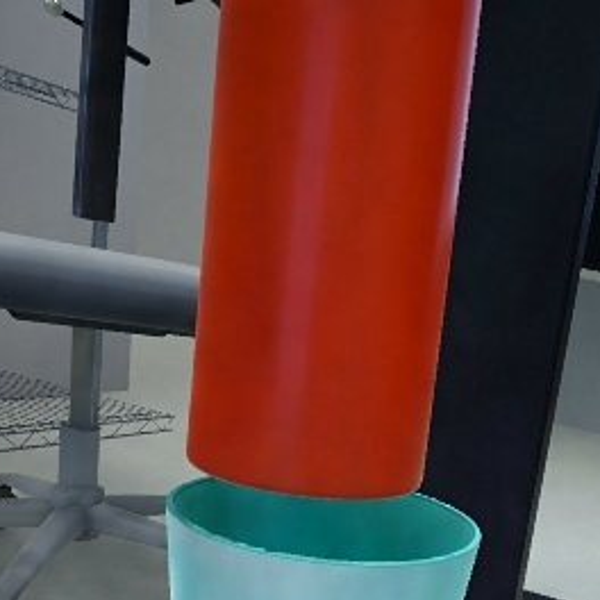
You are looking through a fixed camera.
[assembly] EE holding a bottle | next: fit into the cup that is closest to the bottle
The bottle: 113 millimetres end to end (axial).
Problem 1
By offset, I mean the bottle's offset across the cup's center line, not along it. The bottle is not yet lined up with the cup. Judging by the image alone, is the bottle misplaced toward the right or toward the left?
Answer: Toward the left
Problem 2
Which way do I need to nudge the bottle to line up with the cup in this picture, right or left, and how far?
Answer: Right, 4.3 mm
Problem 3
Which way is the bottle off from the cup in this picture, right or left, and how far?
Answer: Left, 4.3 mm
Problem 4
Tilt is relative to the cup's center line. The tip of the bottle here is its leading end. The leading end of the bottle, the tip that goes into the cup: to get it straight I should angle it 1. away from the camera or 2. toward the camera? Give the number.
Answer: 1
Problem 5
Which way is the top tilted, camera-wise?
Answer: Away from the camera.
